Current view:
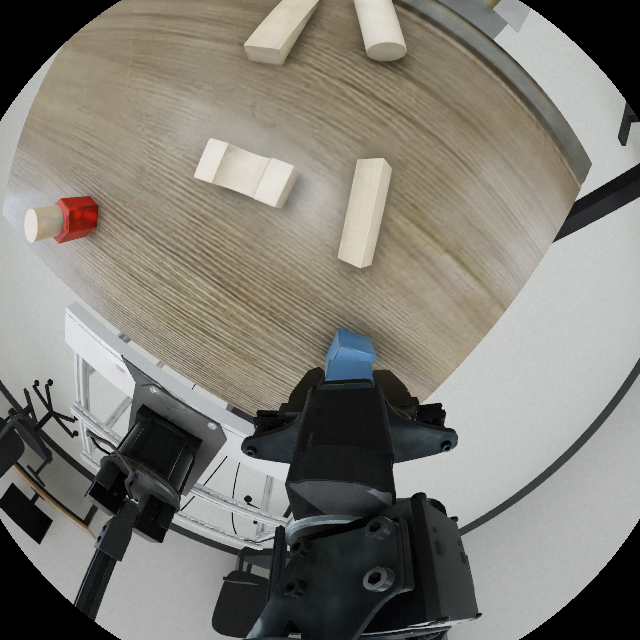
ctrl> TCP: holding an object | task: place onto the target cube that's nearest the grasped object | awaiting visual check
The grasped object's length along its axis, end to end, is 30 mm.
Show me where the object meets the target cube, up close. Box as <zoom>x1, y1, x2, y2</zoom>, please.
<zoom>300, 340, 400, 440</zoom>
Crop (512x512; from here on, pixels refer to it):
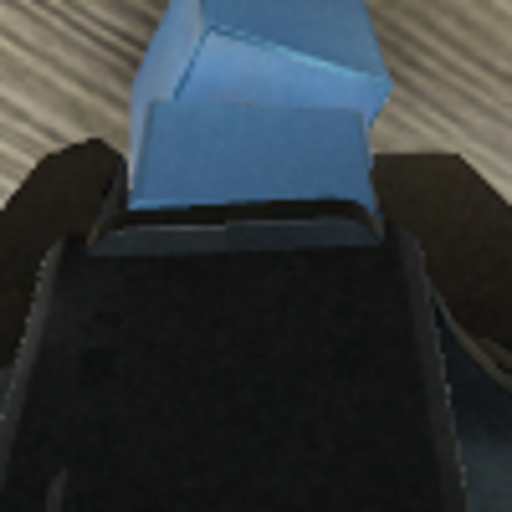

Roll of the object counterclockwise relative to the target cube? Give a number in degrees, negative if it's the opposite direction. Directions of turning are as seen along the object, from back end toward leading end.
20

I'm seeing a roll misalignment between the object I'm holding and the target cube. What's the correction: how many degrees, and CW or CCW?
20° CW

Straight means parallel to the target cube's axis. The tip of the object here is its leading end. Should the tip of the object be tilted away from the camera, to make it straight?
No

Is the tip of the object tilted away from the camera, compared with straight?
Yes

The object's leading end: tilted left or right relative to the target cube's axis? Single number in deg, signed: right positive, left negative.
3
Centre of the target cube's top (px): [260, 139]
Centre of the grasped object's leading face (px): [249, 196]
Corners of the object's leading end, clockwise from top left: [145, 96], [366, 106], [346, 287], [139, 278]
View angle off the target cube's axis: 34°
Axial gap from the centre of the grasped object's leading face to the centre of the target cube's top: 14 mm
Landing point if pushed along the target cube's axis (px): [242, 139]
